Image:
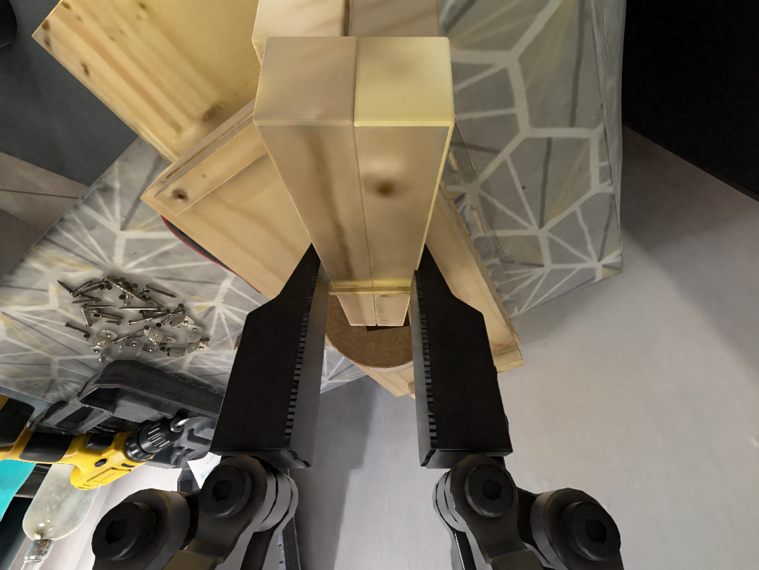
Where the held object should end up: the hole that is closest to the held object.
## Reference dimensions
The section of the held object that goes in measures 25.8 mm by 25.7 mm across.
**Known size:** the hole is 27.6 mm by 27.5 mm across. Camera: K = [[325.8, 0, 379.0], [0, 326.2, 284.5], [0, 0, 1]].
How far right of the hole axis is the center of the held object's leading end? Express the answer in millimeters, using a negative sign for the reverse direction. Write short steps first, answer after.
Leading end at (374, 297), hole at (381, 301)
Gap along the axis ≈ 15.6 mm
Pushed straight in, it lands at (377, 306)
Its miss has a component of 5.5 px left
Scale that way ≈ 2.01 px/mm
Offset = 5.5 / 2.01 = 2.7 mm
So: -2.7

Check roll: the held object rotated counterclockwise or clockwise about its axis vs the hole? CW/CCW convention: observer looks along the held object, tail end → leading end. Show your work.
Across its leading end, its midline runs from (346, 297) to (403, 298)
Matched to the hole, that would run from (346, 301) to (402, 294)
So it's rolled about 7° clockwise
So: clockwise

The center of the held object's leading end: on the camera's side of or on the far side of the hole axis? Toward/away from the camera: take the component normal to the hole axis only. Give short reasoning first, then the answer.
Leading end at (374, 297), hole at (381, 301)
Gap along the axis ≈ 15.6 mm
Pushed straight in, it lands at (377, 306)
Its miss has a component of 2.8 px towards the camera
Scale that way ≈ 1.94 px/mm
Offset = 2.8 / 1.94 = 1.4 mm
So: camera's side

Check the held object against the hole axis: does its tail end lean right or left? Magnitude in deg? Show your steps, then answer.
Leading end at (374, 297)
50 mm back along its center line: (370, 252)
If it were straight, that would be at (359, 254)
The difference has a component of 10.7 px right
At about 3.26 px/mm, that's 10.7 / 3.26 = 3.3 mm
Its tail end leans asin(3.3 / 50) = 4° that way, so its leading end points left
So: right, 4°
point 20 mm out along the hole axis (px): (378, 290)
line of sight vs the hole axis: 15°
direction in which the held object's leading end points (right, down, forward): [0.01, 0.32, 0.95]
